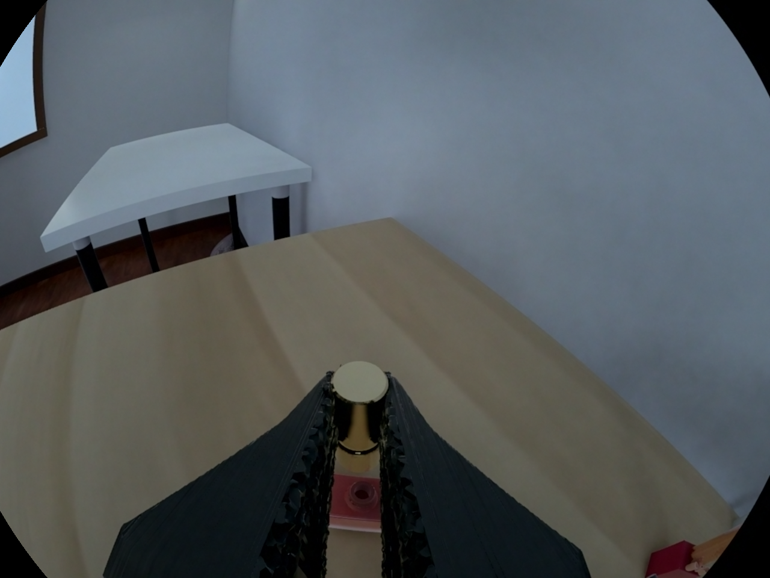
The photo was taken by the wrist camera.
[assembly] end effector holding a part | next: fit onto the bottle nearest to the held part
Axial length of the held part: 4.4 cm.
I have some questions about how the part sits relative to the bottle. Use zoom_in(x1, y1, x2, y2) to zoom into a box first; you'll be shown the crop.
zoom_in(270, 350, 440, 520)
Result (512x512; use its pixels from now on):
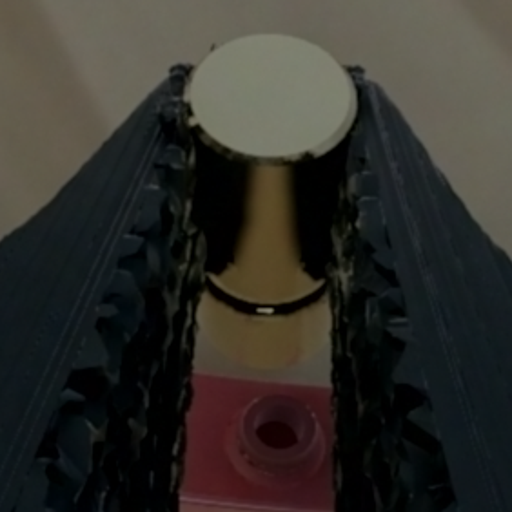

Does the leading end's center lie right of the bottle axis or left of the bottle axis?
Left

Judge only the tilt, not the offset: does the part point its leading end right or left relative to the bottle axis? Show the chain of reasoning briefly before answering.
Leading end at (268, 307)
30 mm back along its center line: (269, 177)
If it were straight, that would be at (287, 194)
The difference has a component of 21.6 px left
At about 10.31 px/mm, that's 21.6 / 10.31 = 2.1 mm
Its tail end leans asin(2.1 / 30) = 4° that way, so its leading end points right
Answer: Right

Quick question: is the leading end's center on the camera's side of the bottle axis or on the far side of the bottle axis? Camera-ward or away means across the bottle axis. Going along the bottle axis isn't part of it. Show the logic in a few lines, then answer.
Leading end at (268, 307), bottle at (279, 426)
Gap along the axis ≈ 20.0 mm
Pushed straight on, it lands at (259, 357)
Its miss has a component of 64.0 px away from the camera
Scale that way ≈ 6.48 px/mm
Offset = 64.0 / 6.48 = 9.9 mm
Answer: Far side

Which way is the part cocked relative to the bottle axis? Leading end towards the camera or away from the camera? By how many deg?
Towards, 3°

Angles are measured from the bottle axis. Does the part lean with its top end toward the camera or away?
away
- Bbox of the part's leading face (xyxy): [198, 249, 338, 369]
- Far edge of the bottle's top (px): (286, 393)
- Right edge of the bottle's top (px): (316, 434)
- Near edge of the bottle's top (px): (272, 460)
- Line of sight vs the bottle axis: 15°
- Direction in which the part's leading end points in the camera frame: [-0.07, 0.83, 0.55]
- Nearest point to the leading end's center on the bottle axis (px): (290, 386)
